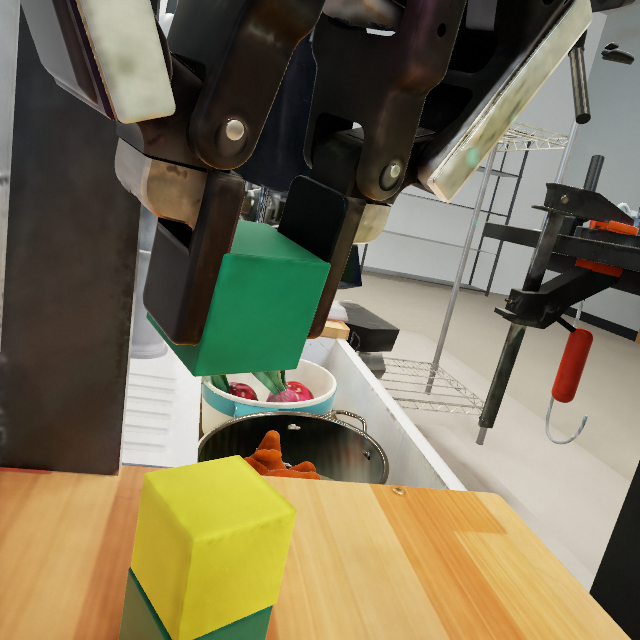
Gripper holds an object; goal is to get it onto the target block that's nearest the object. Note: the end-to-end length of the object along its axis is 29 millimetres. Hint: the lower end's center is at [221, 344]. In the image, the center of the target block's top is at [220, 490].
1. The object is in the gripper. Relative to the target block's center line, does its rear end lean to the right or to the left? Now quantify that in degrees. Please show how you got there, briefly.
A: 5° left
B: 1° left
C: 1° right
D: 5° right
Lower end at [221, 344]
20 mm back along its center line: [240, 272]
If it were straight, that would be at [233, 267]
The difference has a component of 7.4 px to the right
At about 4.14 px/mm, that's 7.4 / 4.14 = 1.8 mm
Its rear end leans asin(1.8 / 20) = 5° that way, so its lower end points to the left
=> D
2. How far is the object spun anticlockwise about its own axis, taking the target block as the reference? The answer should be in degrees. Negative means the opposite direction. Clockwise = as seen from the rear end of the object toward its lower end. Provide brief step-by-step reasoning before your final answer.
Across its lower end, its midline runs from [167, 345] to [267, 342]
Matched to the target block, that would run from [167, 345] to [267, 342]
So it's rolled about 0°
=> 0
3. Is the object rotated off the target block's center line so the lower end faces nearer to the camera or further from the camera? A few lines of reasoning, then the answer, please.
If it were straight, the object would be seen about 72° from end-on
It's seen about 65° from end-on
Its rear end leans 72 - 65 = 7° nearer to the camera, so its lower end points further from the camera
=> further
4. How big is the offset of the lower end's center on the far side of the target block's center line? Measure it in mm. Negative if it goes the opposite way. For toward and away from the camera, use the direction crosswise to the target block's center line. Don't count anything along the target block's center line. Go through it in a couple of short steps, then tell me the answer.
Lower end at [221, 344], target block at [220, 490]
Gap along the axis ≈ 36.2 mm
Pushed straight on, it lands at [199, 470]
Its miss has a component of 17.7 px further from the camera
Scale that way ≈ 2.09 px/mm
Offset = 17.7 / 2.09 = 8.5 mm
=> 8.5
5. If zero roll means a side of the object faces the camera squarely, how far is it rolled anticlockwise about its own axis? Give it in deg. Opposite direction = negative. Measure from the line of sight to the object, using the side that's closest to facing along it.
34
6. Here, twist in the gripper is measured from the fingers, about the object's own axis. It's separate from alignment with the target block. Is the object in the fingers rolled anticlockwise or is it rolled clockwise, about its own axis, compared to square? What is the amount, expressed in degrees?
0°
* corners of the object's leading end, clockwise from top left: [144, 318], [241, 318], [297, 370], [193, 378]
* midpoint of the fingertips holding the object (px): [235, 328]
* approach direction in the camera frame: [-0.20, 0.95, 0.23]
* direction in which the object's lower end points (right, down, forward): [-0.30, 0.89, 0.34]
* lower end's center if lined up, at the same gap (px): [244, 358]
